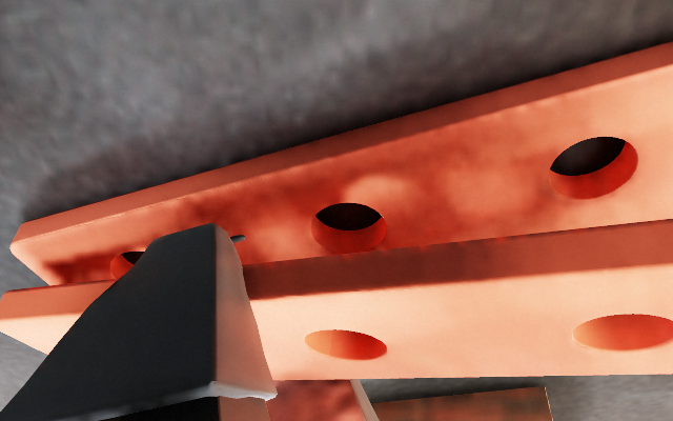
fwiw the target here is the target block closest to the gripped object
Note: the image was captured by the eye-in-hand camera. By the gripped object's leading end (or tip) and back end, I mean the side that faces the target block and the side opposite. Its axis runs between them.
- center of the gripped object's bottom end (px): (346, 304)
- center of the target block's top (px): (346, 229)
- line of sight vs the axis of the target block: 48°
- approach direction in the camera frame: [0.02, -0.73, 0.69]
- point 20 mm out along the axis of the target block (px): (345, 342)
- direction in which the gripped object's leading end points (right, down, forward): [0.11, -0.83, 0.54]
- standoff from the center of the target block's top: 12.8 mm
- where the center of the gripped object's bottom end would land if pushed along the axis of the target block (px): (347, 236)
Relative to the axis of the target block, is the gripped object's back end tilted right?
no
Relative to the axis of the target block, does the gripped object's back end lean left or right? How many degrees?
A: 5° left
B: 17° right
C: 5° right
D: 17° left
A
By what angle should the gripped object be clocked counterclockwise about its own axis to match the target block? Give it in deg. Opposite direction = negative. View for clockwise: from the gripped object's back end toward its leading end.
-1
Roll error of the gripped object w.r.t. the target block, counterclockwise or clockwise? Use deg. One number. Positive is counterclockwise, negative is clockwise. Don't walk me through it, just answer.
1
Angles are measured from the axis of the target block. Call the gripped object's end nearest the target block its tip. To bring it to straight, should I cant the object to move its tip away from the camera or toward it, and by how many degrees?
Tip away from the camera, 10°
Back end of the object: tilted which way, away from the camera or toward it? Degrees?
Away from the camera, 10°
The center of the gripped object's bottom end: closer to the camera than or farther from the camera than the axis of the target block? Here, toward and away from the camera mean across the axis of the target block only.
farther
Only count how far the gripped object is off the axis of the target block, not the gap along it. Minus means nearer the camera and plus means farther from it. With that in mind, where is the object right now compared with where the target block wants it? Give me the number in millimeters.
+1.7 mm
